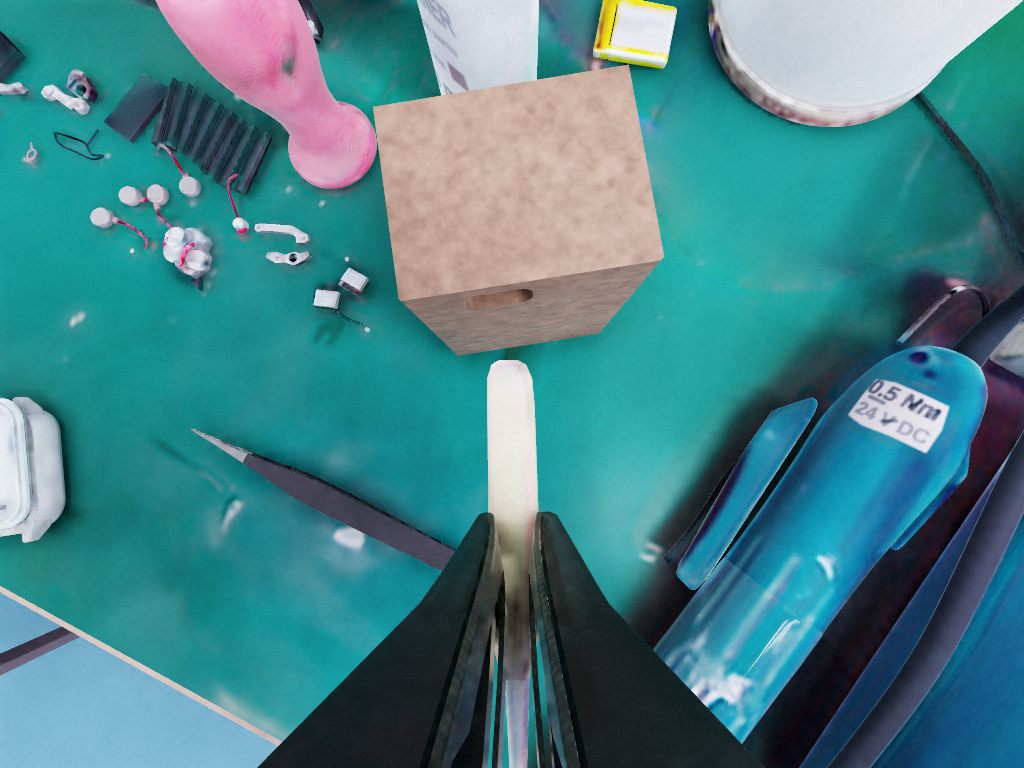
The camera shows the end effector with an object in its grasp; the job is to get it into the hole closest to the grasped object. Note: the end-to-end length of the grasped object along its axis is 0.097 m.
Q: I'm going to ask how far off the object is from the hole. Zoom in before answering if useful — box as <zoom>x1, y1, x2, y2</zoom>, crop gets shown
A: <zoom>310, 220, 670, 580</zoom>
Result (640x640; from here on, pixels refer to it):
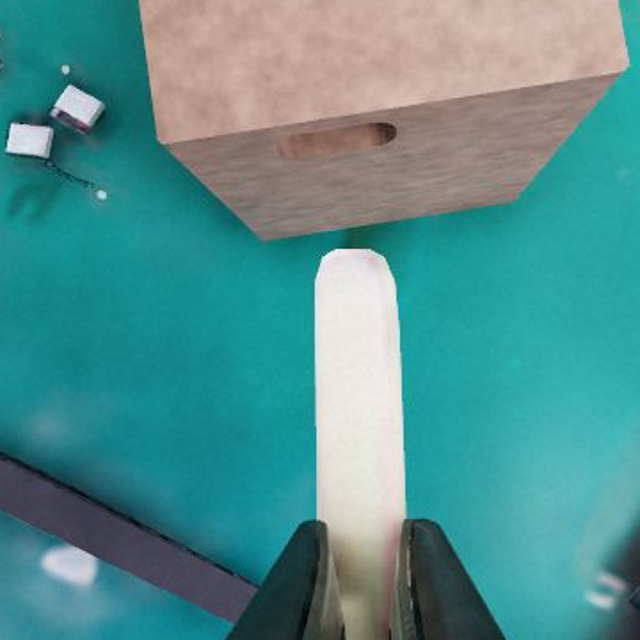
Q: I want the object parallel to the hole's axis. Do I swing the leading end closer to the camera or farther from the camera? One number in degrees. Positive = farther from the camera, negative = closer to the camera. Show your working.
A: If it were straight, the object would be seen about 82° from end-on
It's seen about 83° from end-on
Its rear end leans 83 - 82 = 1° farther from the camera, so its leading end points closer to the camera
=> 1
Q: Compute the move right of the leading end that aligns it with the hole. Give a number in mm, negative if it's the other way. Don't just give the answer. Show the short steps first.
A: Leading end at (353, 249), hole at (336, 141)
Gap along the axis ≈ 13.7 mm
Pushed straight in, it lands at (337, 142)
Its miss has a component of 0.7 px right
Scale that way ≈ 8.0 px/mm
Offset = 0.7 / 8.0 = 0.1 mm
=> -0.1
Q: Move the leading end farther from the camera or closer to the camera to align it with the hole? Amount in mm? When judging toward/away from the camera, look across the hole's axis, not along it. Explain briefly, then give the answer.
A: Leading end at (353, 249), hole at (336, 141)
Gap along the axis ≈ 13.7 mm
Pushed straight in, it lands at (337, 142)
Its miss has a component of 1.0 px farther from the camera
Scale that way ≈ 2.14 px/mm
Offset = 1.0 / 2.14 = 0.5 mm
=> 0.5 mm closer
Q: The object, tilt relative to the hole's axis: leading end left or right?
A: Right
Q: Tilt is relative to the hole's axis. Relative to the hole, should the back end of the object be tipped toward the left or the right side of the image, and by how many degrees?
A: Toward the right side, 8 degrees
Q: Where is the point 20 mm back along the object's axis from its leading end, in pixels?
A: (356, 412)
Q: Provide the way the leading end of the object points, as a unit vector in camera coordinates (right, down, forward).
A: [-0.02, -1.00, 0.07]
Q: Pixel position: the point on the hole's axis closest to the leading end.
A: (352, 249)
